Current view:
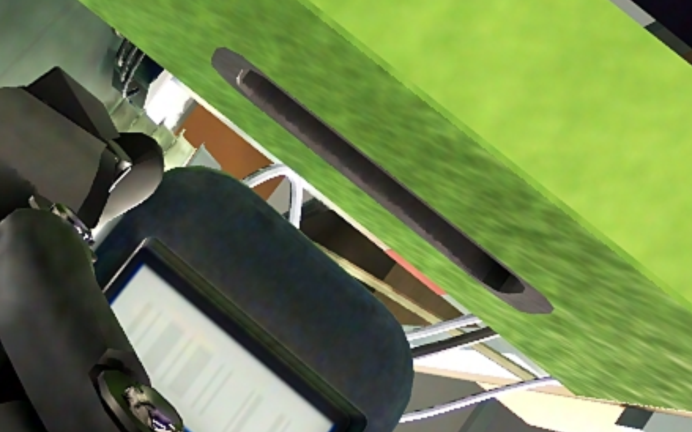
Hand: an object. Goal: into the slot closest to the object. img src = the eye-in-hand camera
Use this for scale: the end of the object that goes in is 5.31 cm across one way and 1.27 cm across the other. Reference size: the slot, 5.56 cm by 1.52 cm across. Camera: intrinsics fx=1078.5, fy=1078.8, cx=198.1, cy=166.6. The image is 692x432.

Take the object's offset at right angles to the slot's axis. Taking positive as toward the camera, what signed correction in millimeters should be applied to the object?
-2 mm

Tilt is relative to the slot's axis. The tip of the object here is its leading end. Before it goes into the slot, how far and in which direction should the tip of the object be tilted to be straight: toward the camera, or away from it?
5° toward the camera

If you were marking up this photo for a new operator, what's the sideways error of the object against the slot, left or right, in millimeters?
Left, 2 mm

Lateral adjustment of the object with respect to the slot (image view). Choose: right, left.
Right

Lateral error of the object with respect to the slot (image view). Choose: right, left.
Left
